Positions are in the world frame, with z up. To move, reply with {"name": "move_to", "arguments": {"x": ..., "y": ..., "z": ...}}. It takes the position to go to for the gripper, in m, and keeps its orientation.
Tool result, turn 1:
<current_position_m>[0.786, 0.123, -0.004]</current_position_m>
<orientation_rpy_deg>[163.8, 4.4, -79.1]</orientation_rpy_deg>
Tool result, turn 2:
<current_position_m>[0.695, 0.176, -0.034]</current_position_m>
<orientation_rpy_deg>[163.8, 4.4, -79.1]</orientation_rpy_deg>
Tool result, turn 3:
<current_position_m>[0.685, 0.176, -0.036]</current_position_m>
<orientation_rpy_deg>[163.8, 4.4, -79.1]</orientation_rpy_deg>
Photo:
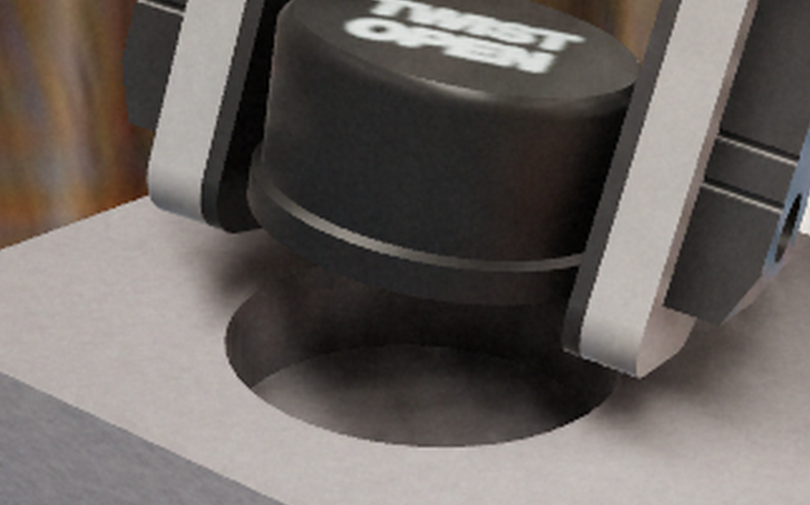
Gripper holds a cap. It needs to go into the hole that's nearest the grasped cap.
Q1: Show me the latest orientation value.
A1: [163.8, 4.4, -79.1]
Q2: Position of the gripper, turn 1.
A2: [0.786, 0.123, -0.004]
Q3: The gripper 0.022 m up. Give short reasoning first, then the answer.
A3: Now at [0.685, 0.176, -0.036]
Move by [0.000, 0.000, 0.022]
x: 0.685 + 0.000 = 0.685
y: 0.176 + 0.000 = 0.176
z: -0.036 + 0.022 = -0.014
So: {"name": "move_to", "arguments": {"x": 0.685, "y": 0.176, "z": -0.014}}
